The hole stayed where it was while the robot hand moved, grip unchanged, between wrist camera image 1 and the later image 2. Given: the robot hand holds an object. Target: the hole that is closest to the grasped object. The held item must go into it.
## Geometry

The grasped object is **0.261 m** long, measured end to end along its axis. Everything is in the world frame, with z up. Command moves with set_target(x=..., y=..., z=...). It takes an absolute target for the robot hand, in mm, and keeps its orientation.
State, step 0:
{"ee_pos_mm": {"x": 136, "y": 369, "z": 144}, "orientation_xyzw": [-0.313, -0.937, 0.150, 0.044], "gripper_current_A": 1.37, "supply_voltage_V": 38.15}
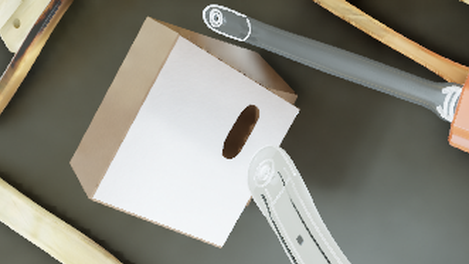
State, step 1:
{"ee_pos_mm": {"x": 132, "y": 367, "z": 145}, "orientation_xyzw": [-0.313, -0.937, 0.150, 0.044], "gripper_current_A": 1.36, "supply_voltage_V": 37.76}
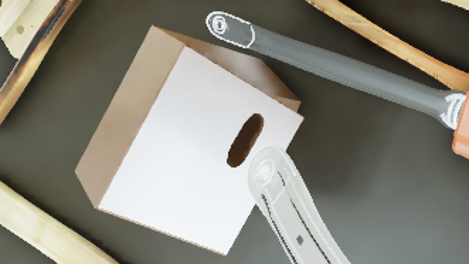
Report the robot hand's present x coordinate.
132

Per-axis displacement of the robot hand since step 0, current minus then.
{"x": -4, "y": -2, "z": 1}
